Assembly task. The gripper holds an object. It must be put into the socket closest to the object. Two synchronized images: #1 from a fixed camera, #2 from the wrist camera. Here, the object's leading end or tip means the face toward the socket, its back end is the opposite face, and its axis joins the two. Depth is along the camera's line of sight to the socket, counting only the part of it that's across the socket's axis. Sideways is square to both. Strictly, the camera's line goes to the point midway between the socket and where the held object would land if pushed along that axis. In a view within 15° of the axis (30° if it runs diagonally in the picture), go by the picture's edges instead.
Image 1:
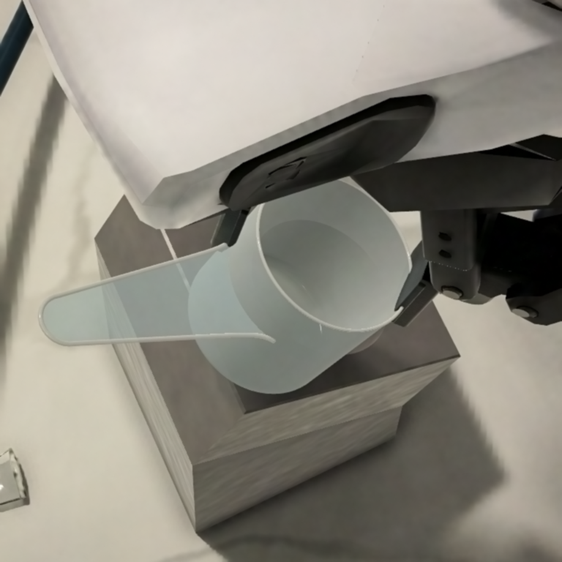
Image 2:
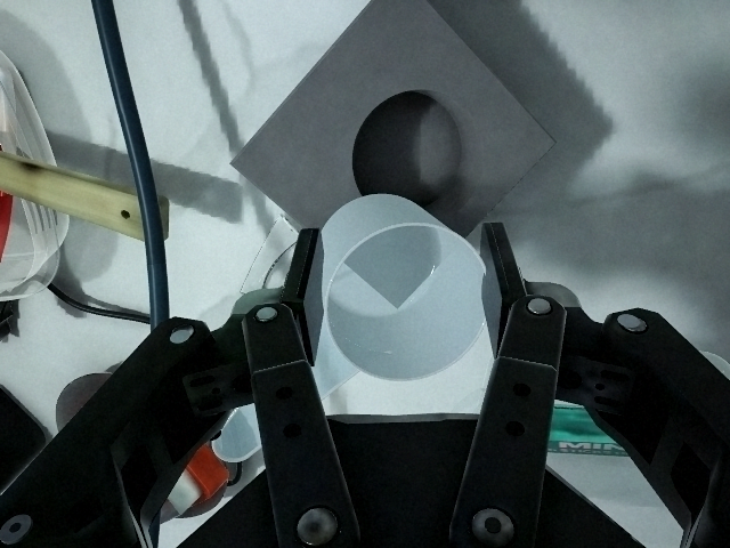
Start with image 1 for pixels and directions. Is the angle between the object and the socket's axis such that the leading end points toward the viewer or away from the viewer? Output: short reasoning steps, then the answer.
Leading end at (255, 324)
30 mm back along its center line: (305, 278)
If it were straight, that would be at (302, 273)
The difference has a component of 2.2 px toward the viewer
At about 2.73 px/mm, that's 2.2 / 2.73 = 0.8 mm
Its back end leans asin(0.8 / 30) = 2° that way, so its leading end points away from the viewer
Answer: away
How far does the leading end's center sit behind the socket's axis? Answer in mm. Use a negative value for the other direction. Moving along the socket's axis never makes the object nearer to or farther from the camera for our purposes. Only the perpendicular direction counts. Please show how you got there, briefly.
Image 1: leading end at (255, 324), socket at (321, 285)
Image 2: leading end at (377, 255), socket at (419, 160)
Let g be the gap along the axis, d the offset away from image 1's camera, and s the offset to the right in image 1
s ≈ -6.4 mm
In image 1 it looks -21.1 mm out along the axis: 0.67 g + 0.74 d + 0.01 s = -21.1
In image 2 it looks 35.9 mm across the axis (down is positive): -0.99 d - 0.15 s = 35.9
Solving: g = 7.6 mm, d = -35.3 mm
Answer: -35.3
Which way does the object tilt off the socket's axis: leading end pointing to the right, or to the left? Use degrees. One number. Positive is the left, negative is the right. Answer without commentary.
3
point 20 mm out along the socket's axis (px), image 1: (352, 253)
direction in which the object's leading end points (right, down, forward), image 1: [-0.46, 0.44, 0.77]
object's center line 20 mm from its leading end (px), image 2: (389, 273)
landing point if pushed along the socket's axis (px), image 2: (374, 250)
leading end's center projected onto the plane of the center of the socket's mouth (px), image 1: (244, 336)
